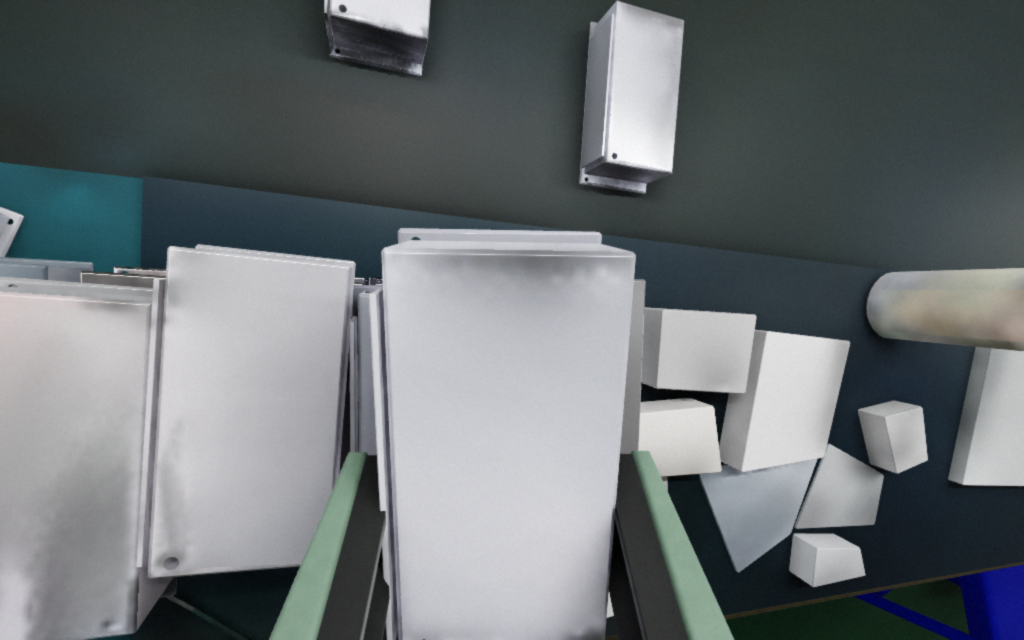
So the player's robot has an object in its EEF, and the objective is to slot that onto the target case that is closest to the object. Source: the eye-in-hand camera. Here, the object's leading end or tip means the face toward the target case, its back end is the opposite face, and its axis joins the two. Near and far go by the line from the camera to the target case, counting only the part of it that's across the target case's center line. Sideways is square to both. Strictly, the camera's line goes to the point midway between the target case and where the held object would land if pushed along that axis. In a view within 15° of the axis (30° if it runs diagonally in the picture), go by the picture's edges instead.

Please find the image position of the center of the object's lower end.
(498, 423)

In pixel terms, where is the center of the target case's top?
(431, 438)

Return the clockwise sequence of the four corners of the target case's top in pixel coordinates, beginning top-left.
(347, 293), (507, 295), (503, 563), (350, 590)

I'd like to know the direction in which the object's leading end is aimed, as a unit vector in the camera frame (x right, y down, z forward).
[-0.05, -0.22, 0.97]

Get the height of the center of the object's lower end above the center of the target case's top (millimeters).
31.5 mm

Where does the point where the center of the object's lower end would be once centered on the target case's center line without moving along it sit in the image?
(445, 474)

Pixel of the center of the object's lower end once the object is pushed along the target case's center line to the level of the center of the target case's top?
(474, 398)

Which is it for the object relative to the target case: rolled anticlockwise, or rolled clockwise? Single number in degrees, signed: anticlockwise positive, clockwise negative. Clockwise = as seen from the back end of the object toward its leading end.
1

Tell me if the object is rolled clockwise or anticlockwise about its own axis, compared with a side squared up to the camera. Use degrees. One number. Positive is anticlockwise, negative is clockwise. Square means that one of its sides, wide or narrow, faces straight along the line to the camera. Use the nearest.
-3

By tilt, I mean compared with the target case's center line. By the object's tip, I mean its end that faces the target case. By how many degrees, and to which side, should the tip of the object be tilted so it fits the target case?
17° to the left

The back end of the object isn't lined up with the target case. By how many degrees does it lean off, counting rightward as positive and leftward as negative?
-17°

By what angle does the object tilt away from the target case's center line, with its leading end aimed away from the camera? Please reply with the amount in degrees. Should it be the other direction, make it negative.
-1

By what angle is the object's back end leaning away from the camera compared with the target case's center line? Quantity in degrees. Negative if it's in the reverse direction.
1

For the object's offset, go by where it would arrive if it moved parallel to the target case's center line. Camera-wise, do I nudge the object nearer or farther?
farther

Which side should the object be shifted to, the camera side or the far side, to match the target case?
The far side, 3.8 mm.
